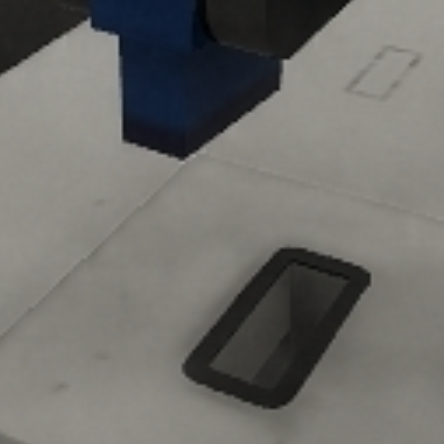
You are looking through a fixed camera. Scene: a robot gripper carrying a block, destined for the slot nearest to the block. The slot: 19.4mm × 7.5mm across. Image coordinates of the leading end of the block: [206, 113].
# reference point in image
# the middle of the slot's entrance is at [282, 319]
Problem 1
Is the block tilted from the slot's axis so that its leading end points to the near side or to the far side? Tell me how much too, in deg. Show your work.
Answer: Leading end at [206, 113]
10 mm back along its center line: [208, 6]
If it were straight, that would be at [201, 9]
The difference has a component of 3.1 px to the far side
At about 4.76 px/mm, that's 3.1 / 4.76 = 0.7 mm
Its tail end leans asin(0.7 / 10) = 4° that way, so its leading end points to the near side
Final answer: near side, 4°

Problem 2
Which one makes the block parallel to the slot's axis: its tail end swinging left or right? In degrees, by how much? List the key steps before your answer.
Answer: Leading end at [206, 113]
10 mm back along its center line: [208, 6]
If it were straight, that would be at [201, 9]
The difference has a component of 6.7 px right
At about 11.63 px/mm, that's 6.7 / 11.63 = 0.6 mm
Its tail end leans asin(0.6 / 10) = 3° that way, so its leading end points left
Final answer: left, 3°

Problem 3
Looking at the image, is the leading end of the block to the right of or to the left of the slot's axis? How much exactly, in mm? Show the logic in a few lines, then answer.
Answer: Leading end at [206, 113], slot at [282, 319]
Gap along the axis ≈ 21.4 mm
Pushed straight in, it lands at [215, 289]
Its miss has a component of 66.1 px left
Scale that way ≈ 9.42 px/mm
Offset = 66.1 / 9.42 = 7.0 mm
Final answer: left, 7.0 mm

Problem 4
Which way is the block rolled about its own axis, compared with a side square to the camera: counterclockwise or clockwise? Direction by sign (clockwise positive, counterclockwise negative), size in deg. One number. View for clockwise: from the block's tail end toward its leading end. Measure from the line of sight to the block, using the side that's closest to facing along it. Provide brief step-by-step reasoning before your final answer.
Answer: Across its leading end, its midline runs from [177, 105] to [236, 121]
Square to the camera, that would run from [171, 112] to [241, 114]
So it's rolled about 31° clockwise
Final answer: 31

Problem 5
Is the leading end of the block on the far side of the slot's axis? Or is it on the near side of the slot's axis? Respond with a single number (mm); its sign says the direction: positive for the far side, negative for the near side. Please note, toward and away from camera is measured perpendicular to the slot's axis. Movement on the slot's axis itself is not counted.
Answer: 5.0

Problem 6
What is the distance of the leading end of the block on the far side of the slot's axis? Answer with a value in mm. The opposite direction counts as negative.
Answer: 5.0
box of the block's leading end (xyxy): [122, 73, 281, 160]
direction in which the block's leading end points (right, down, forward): [-0.04, 0.80, 0.60]
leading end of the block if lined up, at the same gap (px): [284, 139]
